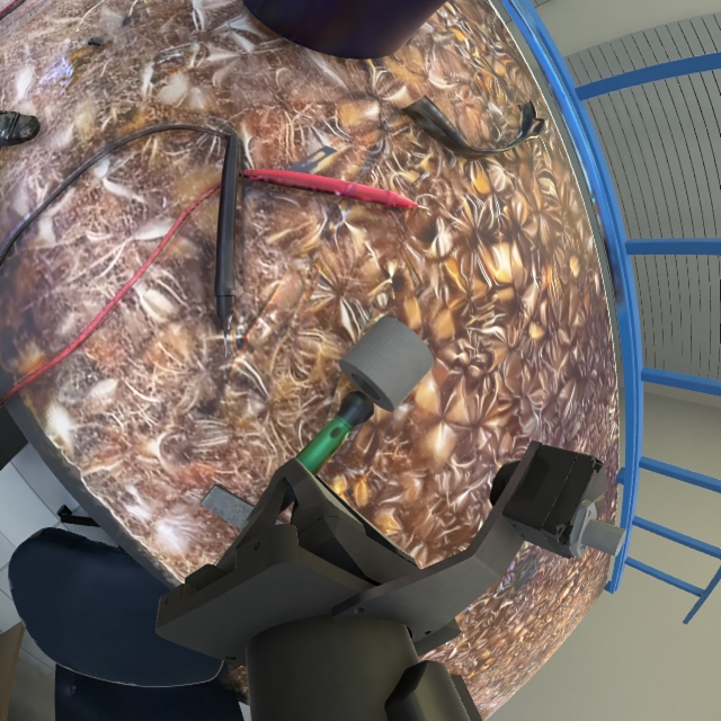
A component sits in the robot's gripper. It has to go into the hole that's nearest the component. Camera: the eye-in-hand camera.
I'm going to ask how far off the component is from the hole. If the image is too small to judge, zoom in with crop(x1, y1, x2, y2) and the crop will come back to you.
crop(290, 330, 440, 480)
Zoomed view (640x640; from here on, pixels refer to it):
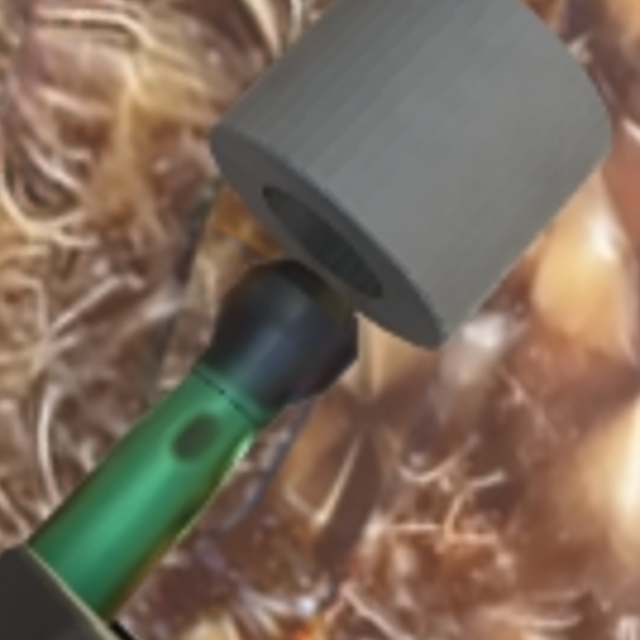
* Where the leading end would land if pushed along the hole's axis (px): (348, 260)
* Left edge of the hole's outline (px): (262, 187)
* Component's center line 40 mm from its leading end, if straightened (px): (115, 513)
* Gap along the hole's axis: 5.6 mm
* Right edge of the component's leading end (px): (365, 329)
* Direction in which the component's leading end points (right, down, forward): [0.64, -0.71, 0.28]
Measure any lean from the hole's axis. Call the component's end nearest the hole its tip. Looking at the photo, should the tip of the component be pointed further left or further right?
It should be pointed further right.
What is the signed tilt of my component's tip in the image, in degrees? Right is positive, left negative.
-2°
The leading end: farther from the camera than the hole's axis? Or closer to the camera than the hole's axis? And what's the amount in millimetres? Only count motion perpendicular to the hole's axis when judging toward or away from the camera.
Hard to tell from this view: probably between 11.0 mm closer and 2.0 mm farther. I'd look again from closer, or from another side.
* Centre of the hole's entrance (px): (322, 242)
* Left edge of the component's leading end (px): (276, 251)
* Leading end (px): (320, 290)
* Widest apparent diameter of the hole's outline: 164 px
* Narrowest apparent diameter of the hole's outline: 35 px
